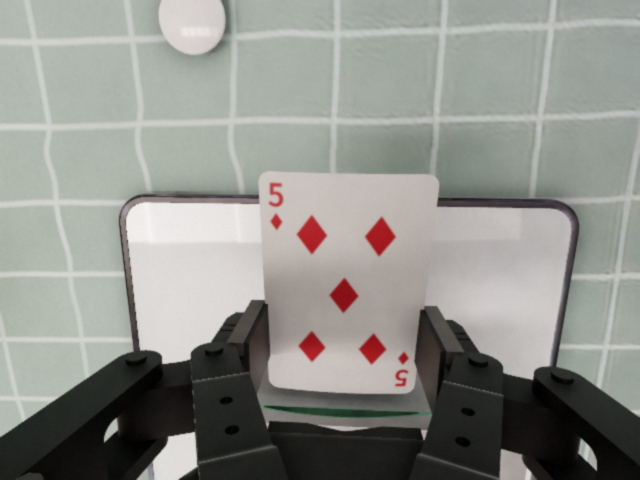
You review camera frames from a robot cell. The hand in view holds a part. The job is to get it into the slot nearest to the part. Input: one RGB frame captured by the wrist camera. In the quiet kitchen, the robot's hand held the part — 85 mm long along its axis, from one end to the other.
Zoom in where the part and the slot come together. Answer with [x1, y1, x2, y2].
[170, 100, 510, 440]
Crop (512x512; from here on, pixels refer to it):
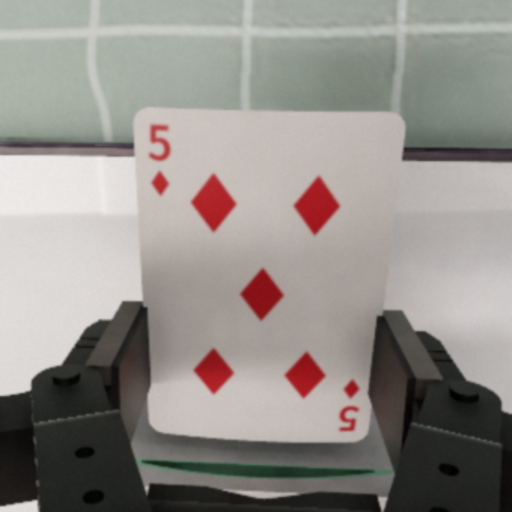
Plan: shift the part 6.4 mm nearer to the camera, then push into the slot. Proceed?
No. Tilt the part's back end 8.8 deg further from the camera, pivoting on its leading end. Then make that move, and slide it straight in.
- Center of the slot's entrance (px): [256, 471]
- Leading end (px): [257, 438]
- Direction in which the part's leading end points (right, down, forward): [-0.01, 0.92, 0.39]
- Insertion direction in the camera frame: [-0.01, 0.97, 0.24]
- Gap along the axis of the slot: 4.9 mm
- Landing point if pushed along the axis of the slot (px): [256, 455]
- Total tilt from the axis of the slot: 8.8 deg
